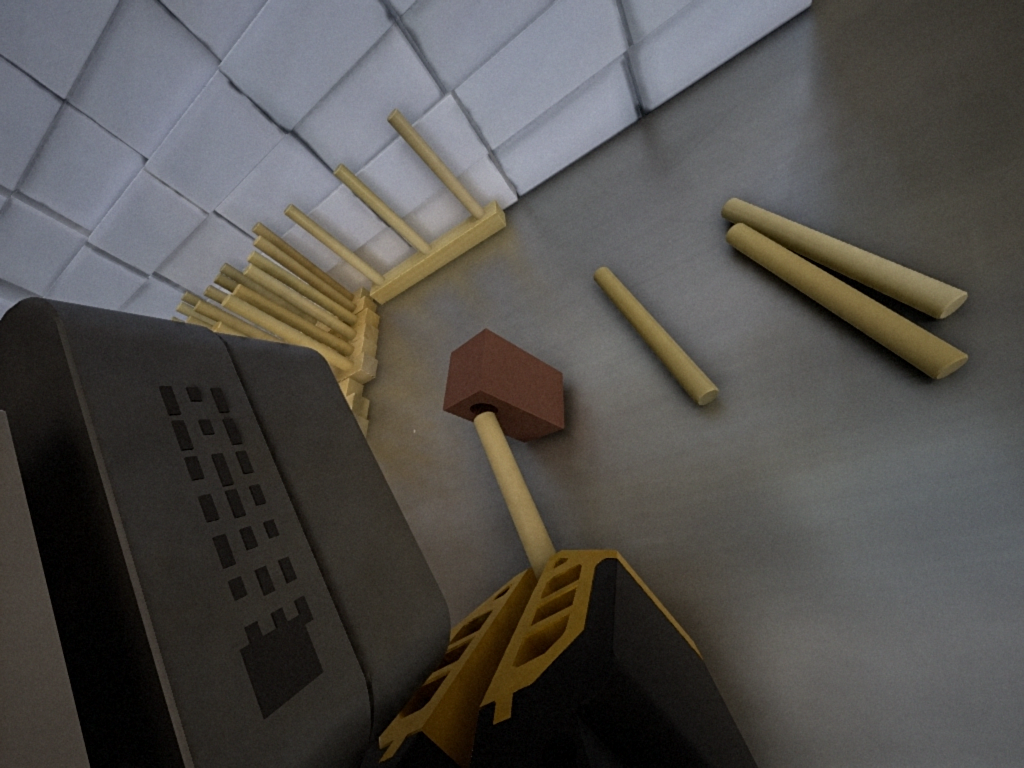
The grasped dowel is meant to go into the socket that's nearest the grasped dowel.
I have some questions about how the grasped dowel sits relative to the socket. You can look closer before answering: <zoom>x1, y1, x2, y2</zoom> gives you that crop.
<zoom>390, 380, 520, 510</zoom>
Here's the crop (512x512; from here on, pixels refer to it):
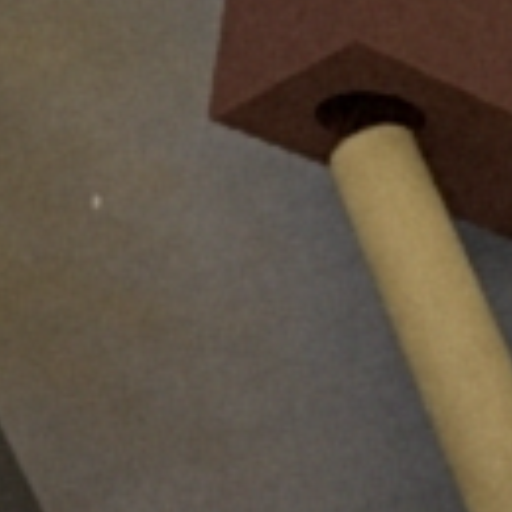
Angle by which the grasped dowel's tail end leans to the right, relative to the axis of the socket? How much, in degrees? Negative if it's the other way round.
+24
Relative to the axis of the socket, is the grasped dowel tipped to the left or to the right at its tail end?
right
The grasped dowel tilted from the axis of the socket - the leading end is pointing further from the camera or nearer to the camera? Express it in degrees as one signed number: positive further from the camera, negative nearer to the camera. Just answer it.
+6
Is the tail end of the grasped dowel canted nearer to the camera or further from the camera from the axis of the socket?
nearer
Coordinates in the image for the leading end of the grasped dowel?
(369, 148)
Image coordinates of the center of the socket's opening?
(370, 117)
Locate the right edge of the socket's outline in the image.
(426, 122)
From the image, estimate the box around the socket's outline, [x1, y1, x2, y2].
[314, 91, 425, 142]
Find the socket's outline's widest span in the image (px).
111 px
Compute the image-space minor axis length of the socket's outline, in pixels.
50 px
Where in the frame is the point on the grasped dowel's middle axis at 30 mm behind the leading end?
(481, 412)
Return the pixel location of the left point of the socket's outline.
(313, 113)
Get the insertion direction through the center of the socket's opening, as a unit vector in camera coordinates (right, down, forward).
[0.04, -0.86, 0.51]
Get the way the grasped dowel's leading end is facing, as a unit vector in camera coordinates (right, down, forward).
[-0.38, -0.77, 0.52]
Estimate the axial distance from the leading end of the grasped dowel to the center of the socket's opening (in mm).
4 mm
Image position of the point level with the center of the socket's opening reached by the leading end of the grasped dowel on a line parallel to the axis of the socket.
(372, 116)
